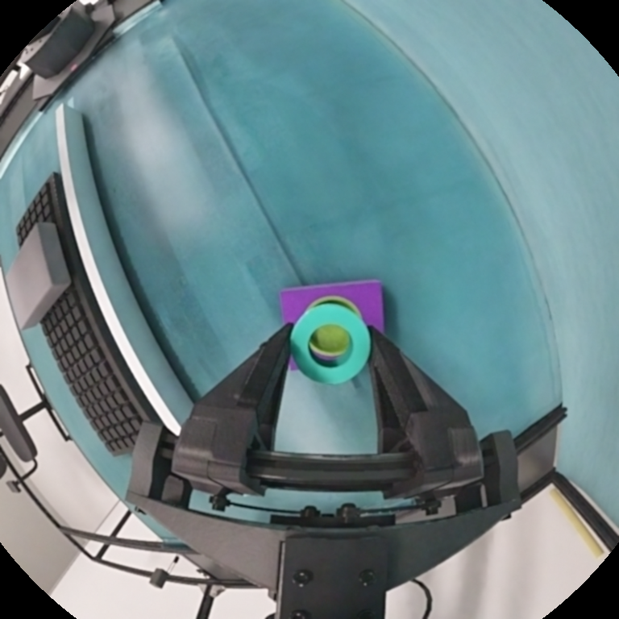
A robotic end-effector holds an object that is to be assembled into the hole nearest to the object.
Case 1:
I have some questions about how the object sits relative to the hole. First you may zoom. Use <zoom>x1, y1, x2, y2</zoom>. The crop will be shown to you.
<zoom>250, 240, 400, 390</zoom>
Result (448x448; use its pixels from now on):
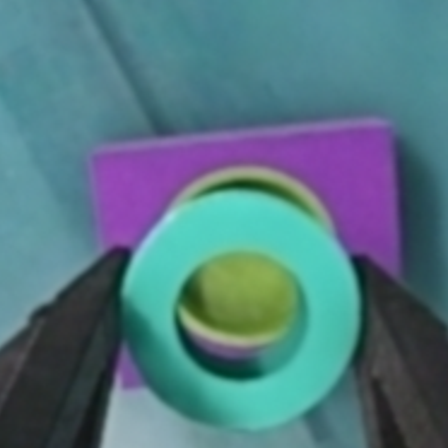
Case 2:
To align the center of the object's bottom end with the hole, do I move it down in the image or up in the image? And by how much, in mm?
5.8 mm down
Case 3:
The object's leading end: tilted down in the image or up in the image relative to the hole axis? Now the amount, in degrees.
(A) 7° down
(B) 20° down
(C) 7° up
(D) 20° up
A
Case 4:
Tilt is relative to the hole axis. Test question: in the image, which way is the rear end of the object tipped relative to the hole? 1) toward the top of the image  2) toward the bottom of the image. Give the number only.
1
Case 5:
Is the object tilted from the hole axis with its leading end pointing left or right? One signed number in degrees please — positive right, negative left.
0
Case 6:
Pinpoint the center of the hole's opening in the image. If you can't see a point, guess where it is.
[246, 259]
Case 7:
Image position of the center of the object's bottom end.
[237, 298]
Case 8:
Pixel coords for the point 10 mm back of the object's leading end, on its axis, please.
[239, 307]
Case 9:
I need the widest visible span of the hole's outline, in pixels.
164
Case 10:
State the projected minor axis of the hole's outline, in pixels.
158
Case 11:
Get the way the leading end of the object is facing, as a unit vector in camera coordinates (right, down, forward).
[0.04, -0.06, 1.00]
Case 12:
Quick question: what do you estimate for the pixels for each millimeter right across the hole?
3.7
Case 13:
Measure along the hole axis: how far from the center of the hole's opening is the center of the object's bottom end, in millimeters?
Hard to tell from nearly end-on: about 47 to 69 mm. A side view would help.
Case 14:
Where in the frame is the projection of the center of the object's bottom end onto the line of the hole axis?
[257, 325]
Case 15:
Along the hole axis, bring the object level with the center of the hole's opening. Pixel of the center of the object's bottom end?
[231, 237]
